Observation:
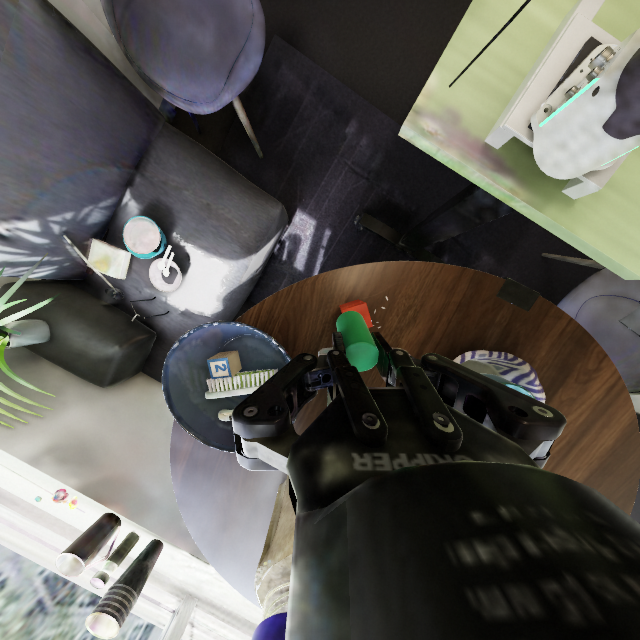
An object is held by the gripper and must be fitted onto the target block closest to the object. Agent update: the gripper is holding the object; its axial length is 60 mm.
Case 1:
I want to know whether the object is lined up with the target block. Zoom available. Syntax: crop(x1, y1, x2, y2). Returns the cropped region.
crop(290, 270, 390, 370)
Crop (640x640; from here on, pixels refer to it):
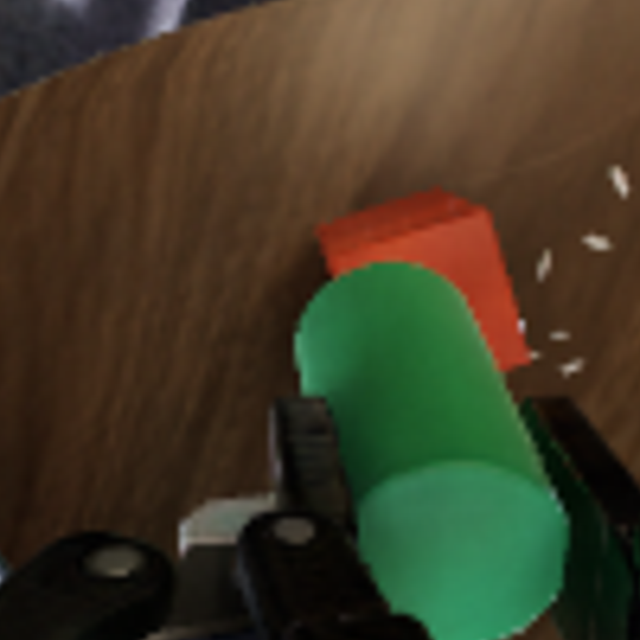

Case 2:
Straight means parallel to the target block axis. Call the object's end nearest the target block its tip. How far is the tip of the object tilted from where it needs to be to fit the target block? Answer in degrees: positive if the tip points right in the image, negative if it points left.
-3°

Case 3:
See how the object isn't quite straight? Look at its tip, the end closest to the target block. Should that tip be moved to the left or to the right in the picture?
Right

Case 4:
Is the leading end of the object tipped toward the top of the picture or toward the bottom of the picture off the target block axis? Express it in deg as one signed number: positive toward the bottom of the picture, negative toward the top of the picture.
-17

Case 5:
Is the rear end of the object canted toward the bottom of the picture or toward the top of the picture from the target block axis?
down
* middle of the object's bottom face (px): [384, 338]
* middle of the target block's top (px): [431, 309]
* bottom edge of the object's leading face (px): [378, 414]
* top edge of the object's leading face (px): [390, 257]
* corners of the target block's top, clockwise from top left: [329, 256], [489, 207], [532, 363], [375, 408]
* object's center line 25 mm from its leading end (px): [408, 418]
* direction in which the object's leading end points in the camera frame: [0.00, -0.45, 0.89]
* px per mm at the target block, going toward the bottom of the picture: 5.6
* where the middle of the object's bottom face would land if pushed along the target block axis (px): [374, 320]
